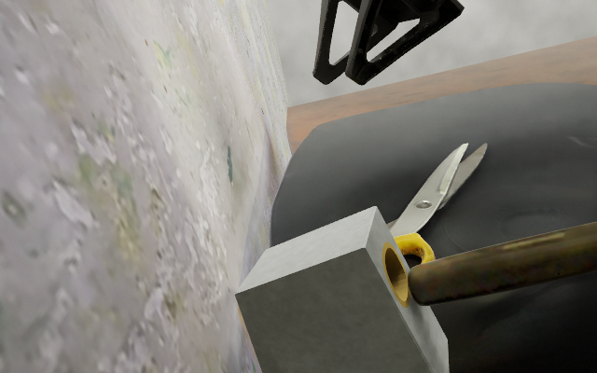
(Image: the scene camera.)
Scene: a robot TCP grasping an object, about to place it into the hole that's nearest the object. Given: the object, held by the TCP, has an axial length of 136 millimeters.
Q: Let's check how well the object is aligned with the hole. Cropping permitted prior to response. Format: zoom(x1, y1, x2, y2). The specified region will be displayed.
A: zoom(270, 83, 560, 373)
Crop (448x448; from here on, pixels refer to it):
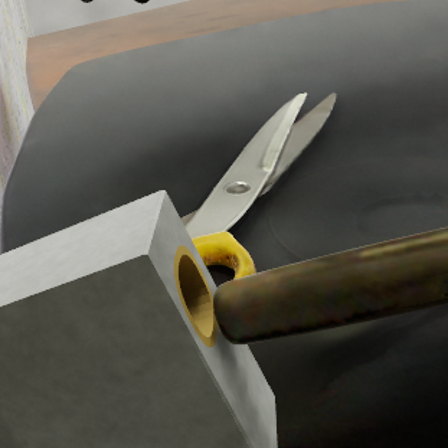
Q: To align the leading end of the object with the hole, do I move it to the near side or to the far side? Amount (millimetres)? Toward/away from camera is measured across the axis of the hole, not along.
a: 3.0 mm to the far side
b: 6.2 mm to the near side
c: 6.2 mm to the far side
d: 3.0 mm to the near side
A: d
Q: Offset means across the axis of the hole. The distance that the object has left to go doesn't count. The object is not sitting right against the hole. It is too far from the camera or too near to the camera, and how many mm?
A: Too far from the camera, by 3.0 mm.
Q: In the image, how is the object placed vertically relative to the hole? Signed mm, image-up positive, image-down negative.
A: -5.1 mm
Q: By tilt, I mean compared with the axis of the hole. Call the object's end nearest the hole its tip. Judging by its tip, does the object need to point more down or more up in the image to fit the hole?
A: down
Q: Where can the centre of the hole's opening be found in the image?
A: [196, 294]
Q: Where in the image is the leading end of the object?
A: [218, 316]
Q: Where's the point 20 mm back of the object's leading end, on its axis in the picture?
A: [327, 291]
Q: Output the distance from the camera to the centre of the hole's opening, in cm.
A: 13.5 cm
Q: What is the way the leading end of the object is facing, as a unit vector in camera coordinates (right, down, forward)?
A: [-0.87, 0.31, 0.40]
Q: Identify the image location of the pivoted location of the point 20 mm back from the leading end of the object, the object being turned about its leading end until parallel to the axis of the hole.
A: [324, 283]
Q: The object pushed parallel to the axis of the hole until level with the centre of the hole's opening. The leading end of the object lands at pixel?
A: [209, 319]
